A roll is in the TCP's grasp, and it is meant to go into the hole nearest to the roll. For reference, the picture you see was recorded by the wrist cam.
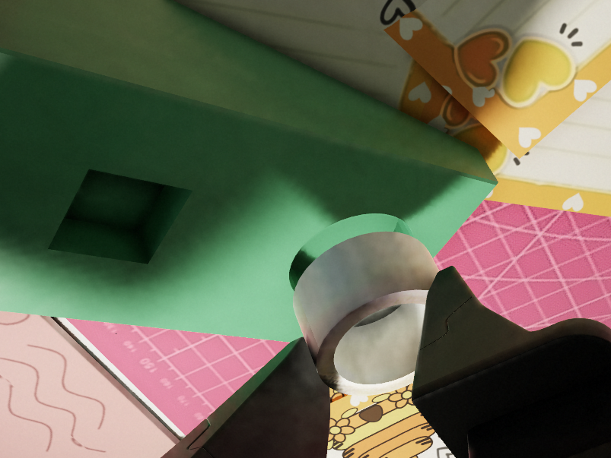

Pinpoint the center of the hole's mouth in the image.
(352, 260)
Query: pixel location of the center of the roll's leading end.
(363, 286)
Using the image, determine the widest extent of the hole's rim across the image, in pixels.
132 px
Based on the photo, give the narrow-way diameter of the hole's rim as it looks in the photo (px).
78 px
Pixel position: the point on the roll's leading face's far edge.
(382, 327)
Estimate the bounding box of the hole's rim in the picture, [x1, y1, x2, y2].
[289, 213, 414, 303]
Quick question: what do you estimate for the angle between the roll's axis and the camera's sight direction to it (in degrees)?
50°
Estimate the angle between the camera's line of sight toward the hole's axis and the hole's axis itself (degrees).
54°
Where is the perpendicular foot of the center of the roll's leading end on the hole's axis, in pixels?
(382, 326)
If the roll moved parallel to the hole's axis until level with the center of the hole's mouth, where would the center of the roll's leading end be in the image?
(332, 219)
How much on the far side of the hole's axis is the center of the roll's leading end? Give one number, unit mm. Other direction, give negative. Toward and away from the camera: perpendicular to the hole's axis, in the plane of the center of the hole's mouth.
-19
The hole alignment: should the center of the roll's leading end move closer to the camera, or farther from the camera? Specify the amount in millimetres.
Farther, 19 mm
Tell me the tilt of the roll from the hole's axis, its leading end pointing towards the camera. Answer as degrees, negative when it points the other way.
-5
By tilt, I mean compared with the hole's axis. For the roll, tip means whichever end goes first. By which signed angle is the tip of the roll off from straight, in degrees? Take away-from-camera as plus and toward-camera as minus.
+5°
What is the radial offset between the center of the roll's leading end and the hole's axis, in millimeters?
19 mm
